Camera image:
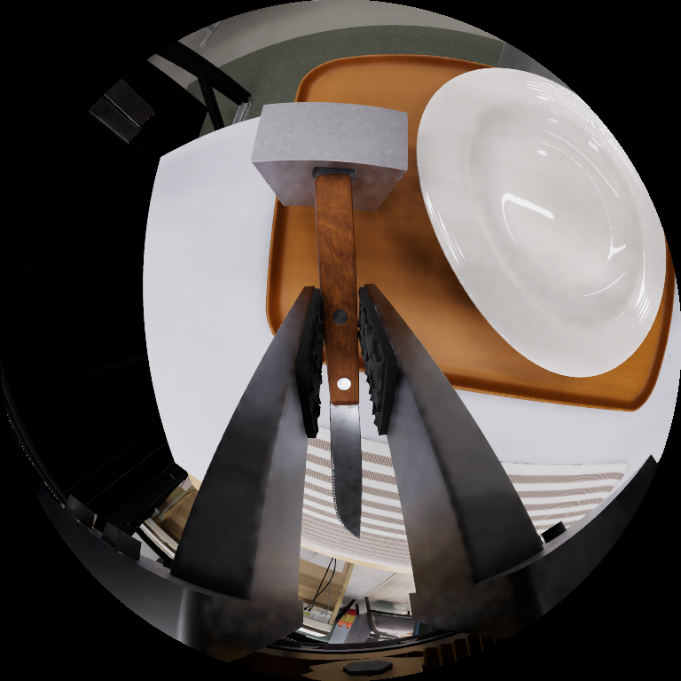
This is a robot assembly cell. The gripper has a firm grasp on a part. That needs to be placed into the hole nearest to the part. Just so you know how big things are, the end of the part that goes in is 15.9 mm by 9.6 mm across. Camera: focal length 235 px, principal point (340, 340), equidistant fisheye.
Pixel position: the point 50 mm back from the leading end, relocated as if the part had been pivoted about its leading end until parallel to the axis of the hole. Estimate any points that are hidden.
(323, 289)
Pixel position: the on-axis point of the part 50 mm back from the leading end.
(338, 289)
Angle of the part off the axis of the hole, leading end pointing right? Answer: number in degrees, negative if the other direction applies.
-7
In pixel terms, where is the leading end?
(332, 178)
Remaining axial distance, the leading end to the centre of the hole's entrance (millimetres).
1.6 mm
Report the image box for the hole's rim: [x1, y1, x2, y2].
[311, 166, 356, 180]
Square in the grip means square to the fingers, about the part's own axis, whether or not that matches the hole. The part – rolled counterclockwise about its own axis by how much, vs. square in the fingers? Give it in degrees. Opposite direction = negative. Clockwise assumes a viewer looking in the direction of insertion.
1
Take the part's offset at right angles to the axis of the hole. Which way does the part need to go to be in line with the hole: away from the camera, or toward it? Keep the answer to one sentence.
It needs to go toward the camera.
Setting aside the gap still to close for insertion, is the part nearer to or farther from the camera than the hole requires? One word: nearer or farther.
farther
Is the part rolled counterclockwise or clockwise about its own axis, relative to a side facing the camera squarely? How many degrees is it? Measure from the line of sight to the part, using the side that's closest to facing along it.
counterclockwise, 1°
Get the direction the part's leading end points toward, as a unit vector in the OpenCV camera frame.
[-0.05, -0.98, -0.17]
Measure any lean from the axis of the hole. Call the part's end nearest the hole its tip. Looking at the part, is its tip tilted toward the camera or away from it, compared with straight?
away
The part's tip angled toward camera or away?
away
